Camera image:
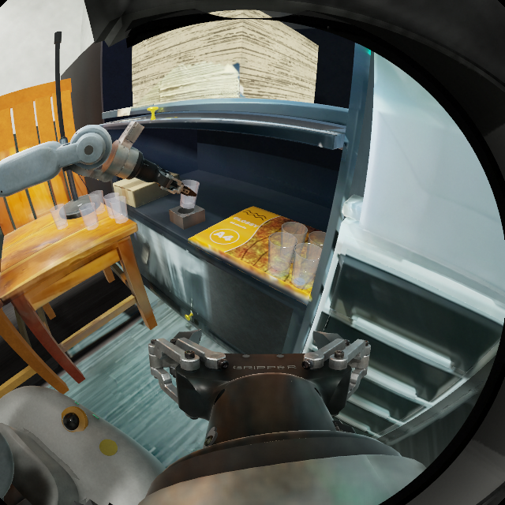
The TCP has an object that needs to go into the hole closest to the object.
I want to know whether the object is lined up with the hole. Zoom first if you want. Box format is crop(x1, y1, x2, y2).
crop(130, 130, 230, 230)
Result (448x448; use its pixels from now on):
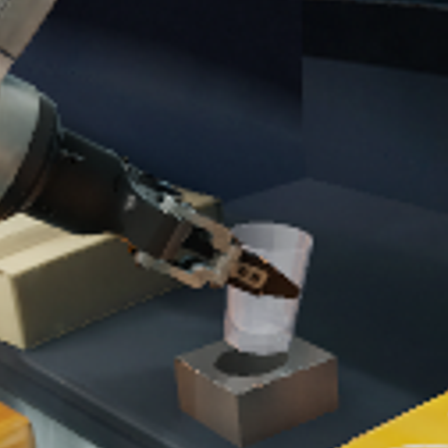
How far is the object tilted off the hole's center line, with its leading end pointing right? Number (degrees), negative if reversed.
-10
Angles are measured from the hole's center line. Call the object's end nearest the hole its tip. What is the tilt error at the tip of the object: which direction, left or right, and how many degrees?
Left, 10°
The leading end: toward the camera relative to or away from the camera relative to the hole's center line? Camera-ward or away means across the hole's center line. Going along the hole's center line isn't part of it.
away
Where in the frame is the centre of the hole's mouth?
[251, 360]
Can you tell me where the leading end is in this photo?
[258, 341]
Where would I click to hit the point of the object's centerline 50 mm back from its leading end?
[267, 267]
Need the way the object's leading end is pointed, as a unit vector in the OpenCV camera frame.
[-0.22, 0.81, 0.55]
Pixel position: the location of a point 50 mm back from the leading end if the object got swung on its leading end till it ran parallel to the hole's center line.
[252, 266]
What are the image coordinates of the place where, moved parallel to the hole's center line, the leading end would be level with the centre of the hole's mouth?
[258, 346]
